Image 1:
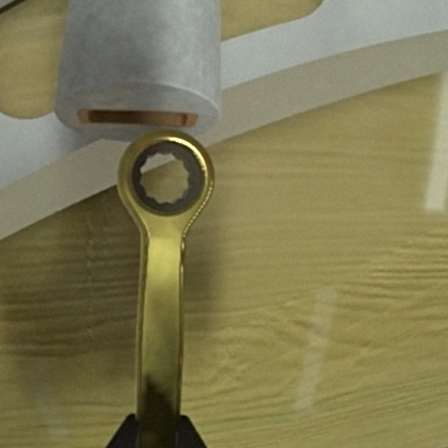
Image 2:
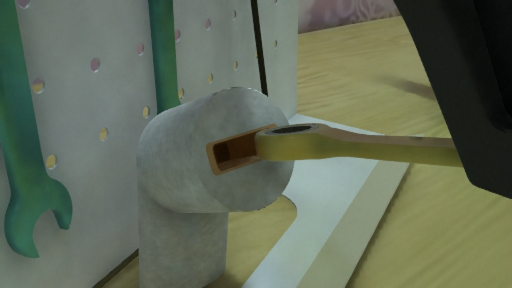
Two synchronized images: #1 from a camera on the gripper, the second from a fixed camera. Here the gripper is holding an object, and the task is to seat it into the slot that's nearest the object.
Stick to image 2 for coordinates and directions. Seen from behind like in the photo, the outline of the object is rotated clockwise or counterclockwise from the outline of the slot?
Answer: clockwise

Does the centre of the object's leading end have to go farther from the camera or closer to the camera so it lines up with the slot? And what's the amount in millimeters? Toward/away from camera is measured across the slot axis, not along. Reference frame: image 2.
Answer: Closer, 7 mm

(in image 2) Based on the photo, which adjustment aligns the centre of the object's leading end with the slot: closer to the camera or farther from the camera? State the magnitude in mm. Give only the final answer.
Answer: Closer, 7 mm

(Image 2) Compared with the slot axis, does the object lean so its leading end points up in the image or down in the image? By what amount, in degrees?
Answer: Up, 9°

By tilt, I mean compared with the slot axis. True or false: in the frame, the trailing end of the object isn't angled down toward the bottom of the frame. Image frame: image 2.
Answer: False

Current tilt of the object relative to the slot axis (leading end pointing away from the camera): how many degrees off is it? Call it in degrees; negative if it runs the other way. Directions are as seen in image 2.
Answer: -1
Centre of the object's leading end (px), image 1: (167, 130)
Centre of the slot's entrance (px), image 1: (137, 117)
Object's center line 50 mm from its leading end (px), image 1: (159, 344)
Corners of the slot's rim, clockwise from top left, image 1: (85, 110), (189, 113), (184, 126), (89, 122)
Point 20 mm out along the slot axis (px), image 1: (133, 202)
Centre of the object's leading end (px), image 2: (269, 139)
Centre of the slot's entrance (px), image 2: (246, 148)
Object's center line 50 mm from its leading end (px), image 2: (403, 148)
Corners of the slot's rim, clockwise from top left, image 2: (211, 145), (271, 126), (278, 151), (219, 172)
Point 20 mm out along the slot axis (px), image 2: (286, 141)
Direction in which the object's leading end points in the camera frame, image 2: [-0.60, -0.05, 0.80]
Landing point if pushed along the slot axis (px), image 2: (263, 140)
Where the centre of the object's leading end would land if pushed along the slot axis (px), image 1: (167, 118)
